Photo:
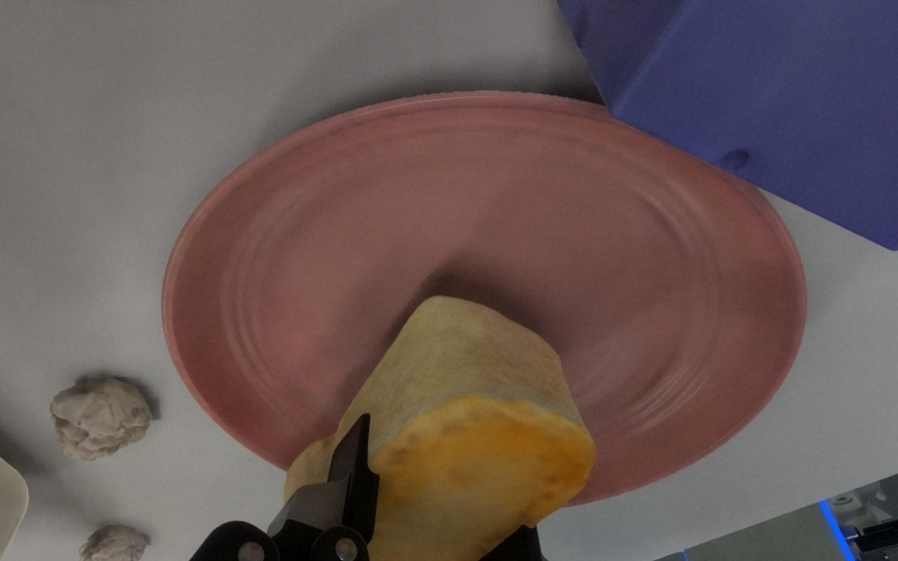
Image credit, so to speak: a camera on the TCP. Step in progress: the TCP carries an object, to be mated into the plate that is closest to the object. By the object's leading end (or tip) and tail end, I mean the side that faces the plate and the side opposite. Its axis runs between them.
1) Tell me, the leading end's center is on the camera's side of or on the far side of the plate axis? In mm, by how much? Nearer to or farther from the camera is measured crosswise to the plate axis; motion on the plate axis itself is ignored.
10 mm to the far side

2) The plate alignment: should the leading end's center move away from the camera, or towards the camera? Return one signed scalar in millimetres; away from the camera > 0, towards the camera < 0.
-10

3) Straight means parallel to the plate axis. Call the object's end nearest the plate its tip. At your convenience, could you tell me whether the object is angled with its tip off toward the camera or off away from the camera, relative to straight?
Away

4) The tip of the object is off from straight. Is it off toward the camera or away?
away

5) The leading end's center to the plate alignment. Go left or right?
Right

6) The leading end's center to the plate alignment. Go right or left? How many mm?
17 mm right

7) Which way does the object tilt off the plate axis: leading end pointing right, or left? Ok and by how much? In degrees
5.0 deg left

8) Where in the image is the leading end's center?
[415, 433]

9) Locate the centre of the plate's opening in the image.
[469, 391]

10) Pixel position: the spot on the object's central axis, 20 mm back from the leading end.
[416, 483]

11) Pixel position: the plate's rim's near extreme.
[497, 106]

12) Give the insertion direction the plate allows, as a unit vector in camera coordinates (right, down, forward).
[0.05, -0.71, 0.71]

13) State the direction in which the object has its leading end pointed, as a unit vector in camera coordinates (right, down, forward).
[-0.04, -0.56, 0.82]

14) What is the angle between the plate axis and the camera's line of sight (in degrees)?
53.9

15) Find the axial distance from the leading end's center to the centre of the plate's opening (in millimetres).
11

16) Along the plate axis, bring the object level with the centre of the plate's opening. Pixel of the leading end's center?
[417, 405]

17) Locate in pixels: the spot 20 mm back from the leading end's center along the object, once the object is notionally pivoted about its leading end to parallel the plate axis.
[411, 490]
